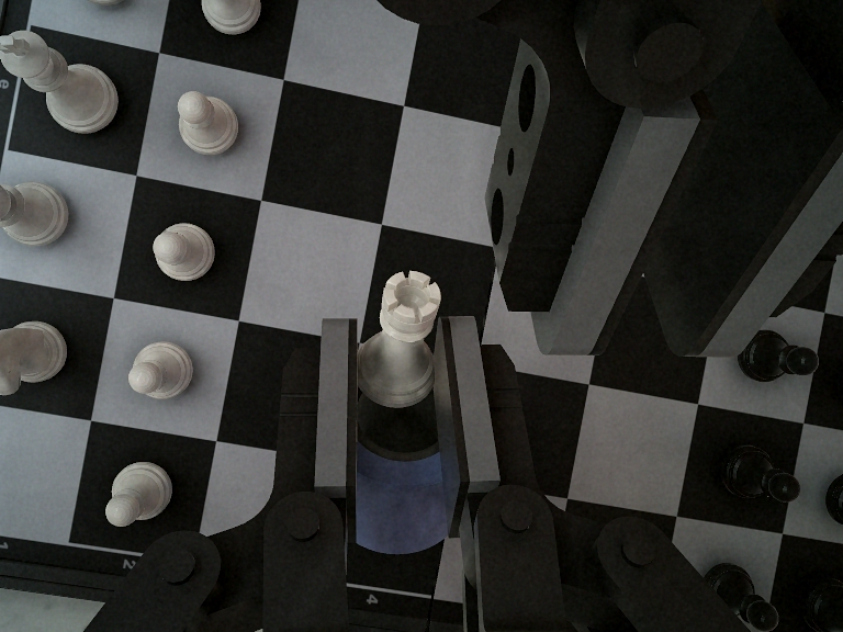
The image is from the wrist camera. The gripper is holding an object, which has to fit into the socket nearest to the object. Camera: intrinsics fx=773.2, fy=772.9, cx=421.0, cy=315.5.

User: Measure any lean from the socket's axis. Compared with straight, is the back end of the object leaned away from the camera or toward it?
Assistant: Toward the camera

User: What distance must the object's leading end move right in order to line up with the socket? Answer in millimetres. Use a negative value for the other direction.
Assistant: 3

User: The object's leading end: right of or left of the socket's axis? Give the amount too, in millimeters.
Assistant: Left, 3 mm

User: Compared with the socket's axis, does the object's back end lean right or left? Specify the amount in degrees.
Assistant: Right, 4 degrees

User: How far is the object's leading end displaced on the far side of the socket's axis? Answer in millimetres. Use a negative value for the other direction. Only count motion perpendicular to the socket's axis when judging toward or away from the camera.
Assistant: 7
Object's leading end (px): (394, 372)
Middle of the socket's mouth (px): (403, 411)
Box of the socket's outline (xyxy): [356, 374, 450, 452]
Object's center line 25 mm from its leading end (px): (409, 305)
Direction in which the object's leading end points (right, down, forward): [-0.14, 0.56, 0.82]
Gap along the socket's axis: 4 mm
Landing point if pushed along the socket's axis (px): (393, 384)
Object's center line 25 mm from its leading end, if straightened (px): (400, 292)
